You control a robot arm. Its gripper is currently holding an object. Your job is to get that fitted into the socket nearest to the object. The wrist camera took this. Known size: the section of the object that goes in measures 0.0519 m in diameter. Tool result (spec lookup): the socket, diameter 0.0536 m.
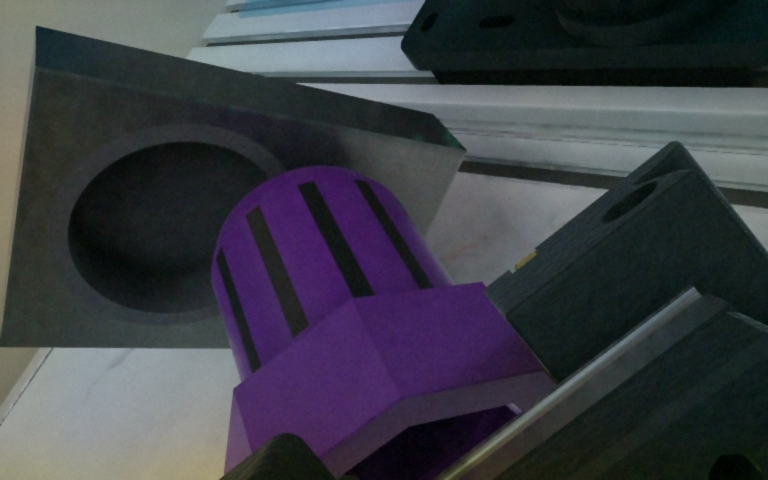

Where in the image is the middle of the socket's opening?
(182,234)

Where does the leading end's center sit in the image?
(305,239)

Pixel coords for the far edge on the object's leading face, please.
(322,297)

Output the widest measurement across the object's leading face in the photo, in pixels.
182

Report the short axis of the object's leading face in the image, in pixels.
131

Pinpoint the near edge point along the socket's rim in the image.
(143,148)

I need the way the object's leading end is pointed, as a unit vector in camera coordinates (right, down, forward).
[-0.37, -0.62, 0.69]

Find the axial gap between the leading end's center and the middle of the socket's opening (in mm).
11

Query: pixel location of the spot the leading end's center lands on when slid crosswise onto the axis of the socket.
(189,258)

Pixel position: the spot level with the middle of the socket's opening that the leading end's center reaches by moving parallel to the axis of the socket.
(294,217)

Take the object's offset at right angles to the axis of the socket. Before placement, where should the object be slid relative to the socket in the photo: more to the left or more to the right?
It should be slid more to the left.

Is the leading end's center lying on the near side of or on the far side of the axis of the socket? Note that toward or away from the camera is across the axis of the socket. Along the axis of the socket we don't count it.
far side

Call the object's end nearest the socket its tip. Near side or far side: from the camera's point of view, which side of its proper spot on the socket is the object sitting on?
Far side

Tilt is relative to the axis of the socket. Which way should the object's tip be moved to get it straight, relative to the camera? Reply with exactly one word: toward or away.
away

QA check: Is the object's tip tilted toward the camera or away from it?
The tip is tilted 3° toward the camera.
